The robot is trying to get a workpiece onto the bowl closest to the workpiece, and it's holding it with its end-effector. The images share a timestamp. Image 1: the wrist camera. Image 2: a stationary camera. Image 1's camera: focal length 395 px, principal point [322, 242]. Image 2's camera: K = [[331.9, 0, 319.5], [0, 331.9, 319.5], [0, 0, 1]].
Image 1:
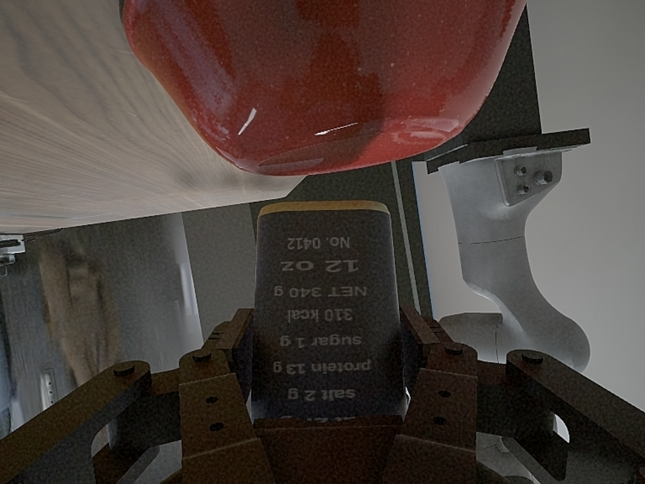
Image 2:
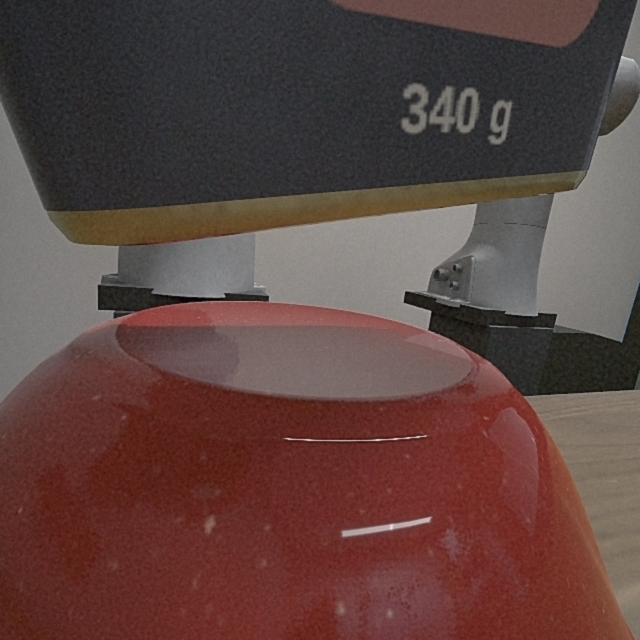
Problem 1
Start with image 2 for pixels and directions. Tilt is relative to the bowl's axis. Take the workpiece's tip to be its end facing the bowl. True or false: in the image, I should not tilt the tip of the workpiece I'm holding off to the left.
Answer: False
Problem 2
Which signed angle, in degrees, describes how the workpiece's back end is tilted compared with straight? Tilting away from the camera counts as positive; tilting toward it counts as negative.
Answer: -14°
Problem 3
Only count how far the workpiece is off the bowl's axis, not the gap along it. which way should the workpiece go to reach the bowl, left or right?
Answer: left
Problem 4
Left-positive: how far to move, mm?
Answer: 7.2 mm
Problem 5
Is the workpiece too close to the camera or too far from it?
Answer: Too close
